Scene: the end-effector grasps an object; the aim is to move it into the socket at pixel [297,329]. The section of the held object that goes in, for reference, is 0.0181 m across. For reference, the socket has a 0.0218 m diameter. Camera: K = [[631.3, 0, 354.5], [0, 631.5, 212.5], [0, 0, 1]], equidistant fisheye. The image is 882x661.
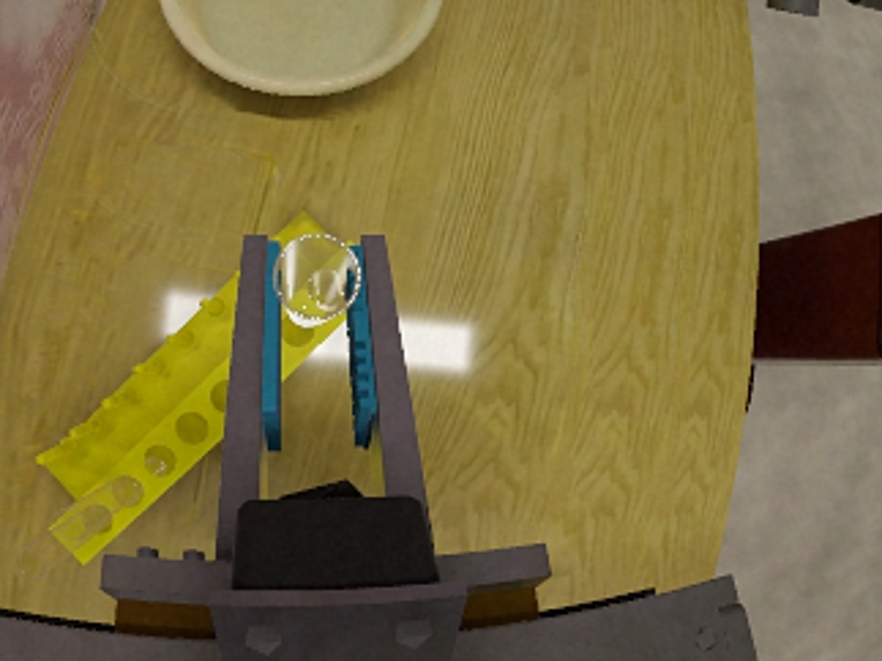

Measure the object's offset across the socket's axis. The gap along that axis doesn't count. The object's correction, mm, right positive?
-4.5 mm
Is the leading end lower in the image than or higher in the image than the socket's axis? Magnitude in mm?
higher, 10.4 mm
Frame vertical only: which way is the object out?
Toward the top
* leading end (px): (307, 308)
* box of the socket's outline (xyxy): [280, 312, 314, 346]
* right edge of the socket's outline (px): (314, 329)
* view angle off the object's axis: 2°
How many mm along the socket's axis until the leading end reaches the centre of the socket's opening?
Hard to tell when looking along the axis: roughly 68 to 109 mm. A look from the side would settle it.
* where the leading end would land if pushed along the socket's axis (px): (304, 313)
